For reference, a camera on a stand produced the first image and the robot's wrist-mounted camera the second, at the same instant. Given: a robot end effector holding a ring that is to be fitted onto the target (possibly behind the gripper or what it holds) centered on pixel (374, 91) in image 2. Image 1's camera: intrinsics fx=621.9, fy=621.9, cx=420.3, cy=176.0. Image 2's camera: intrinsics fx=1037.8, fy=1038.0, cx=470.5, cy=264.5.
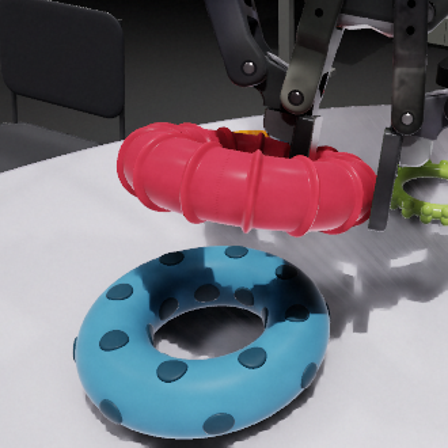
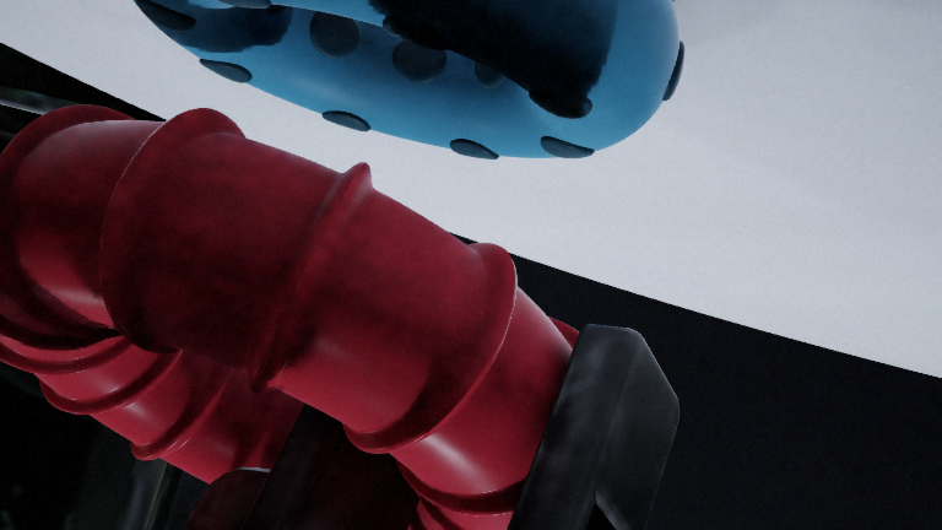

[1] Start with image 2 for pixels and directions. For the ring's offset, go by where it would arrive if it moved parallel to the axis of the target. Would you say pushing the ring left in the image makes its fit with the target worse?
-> No
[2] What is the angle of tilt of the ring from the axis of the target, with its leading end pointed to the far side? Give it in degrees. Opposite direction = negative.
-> +20
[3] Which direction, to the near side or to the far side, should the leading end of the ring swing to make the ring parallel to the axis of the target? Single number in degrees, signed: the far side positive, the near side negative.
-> -20
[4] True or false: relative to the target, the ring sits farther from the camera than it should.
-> False
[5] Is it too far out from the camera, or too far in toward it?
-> Too far in toward the camera, 20 mm.
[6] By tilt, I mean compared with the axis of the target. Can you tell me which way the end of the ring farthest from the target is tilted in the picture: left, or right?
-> Left
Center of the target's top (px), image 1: (207, 301)
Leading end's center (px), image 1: (249, 210)
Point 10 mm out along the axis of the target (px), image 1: (206, 281)
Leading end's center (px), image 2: (326, 286)
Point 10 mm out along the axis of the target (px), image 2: (358, 146)
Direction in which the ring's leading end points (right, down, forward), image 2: [0.36, -0.82, 0.45]
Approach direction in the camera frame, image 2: [0.26, -0.96, 0.10]
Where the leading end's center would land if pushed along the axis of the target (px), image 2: (389, 63)
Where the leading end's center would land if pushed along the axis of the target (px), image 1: (251, 282)
